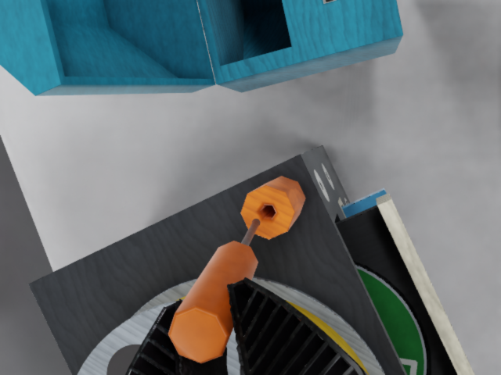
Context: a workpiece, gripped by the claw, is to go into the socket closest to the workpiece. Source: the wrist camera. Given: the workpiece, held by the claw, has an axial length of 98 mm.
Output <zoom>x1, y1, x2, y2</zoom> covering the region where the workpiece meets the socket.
<zoom>190, 170, 290, 270</zoom>
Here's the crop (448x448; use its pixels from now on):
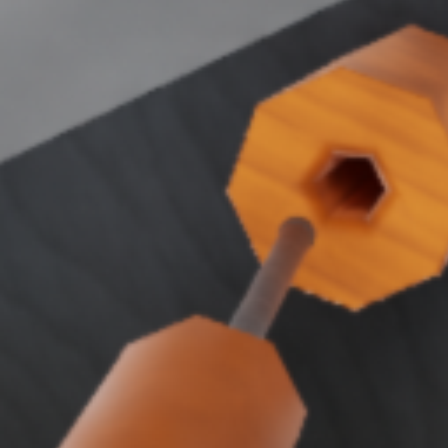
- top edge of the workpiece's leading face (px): (299, 211)

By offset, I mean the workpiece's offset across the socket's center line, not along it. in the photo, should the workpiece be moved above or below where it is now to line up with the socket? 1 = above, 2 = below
1

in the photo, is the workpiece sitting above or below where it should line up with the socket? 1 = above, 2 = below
2

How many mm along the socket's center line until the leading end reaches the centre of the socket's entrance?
Can't tell exactly from nearly end-on: probably 0 to 21 mm. A side view would settle it.
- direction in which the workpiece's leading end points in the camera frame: [0.15, -0.21, 0.97]
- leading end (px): (299, 229)

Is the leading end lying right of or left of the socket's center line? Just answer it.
left

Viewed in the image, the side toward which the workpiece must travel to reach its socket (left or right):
Right
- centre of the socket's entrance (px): (347, 189)

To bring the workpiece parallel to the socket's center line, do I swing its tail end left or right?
left

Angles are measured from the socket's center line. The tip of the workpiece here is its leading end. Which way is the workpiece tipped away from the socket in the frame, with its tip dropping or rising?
rising
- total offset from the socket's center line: 5.5 mm
